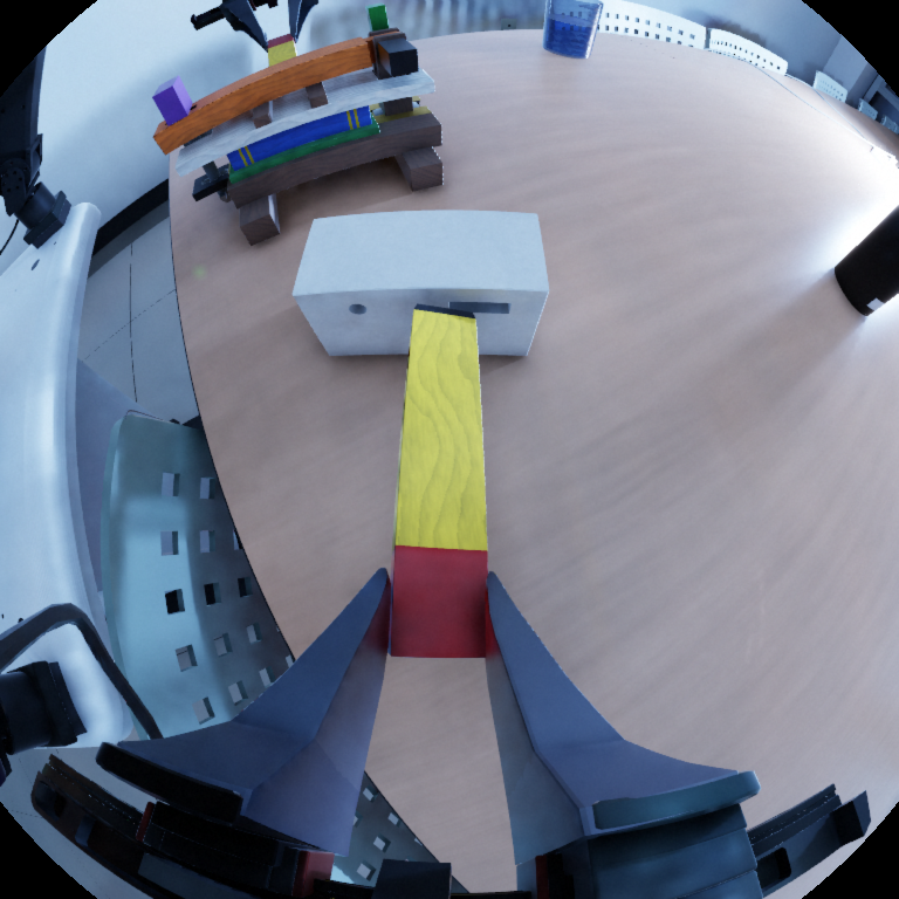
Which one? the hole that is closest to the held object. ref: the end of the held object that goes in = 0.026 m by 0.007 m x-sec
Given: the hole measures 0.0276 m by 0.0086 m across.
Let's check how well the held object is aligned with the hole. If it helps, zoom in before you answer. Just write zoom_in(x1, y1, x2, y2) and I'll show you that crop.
zoom_in(220, 180, 520, 480)
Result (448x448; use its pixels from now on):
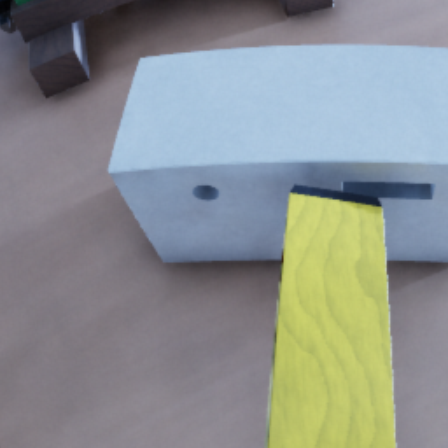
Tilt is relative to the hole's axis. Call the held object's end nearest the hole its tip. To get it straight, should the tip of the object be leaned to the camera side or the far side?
Lean it 13° to the camera side.
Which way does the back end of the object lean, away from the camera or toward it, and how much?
Toward the camera, 13 degrees.
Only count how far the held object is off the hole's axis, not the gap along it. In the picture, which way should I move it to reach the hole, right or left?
right
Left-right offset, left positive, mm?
15 mm
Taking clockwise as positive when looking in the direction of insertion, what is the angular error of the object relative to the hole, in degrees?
12°
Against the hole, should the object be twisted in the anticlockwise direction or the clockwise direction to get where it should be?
anticlockwise
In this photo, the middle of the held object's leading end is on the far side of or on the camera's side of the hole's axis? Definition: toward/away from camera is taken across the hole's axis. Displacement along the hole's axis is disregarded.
camera's side
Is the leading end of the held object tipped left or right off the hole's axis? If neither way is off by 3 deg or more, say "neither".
neither
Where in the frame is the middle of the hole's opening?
(388, 190)
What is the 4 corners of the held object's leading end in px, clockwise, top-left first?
(293, 183), (378, 196), (377, 200), (292, 187)
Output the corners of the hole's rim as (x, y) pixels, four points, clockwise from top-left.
(341, 181), (435, 183), (432, 199), (342, 197)
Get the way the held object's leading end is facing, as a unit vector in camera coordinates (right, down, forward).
[0.02, -0.89, 0.45]
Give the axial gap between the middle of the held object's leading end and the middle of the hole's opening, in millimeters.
8 mm
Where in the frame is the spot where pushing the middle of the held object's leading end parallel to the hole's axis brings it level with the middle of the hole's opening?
(336, 170)
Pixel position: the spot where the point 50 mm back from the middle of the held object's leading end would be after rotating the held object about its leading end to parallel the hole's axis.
(331, 360)
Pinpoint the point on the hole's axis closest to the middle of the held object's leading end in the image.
(388, 211)
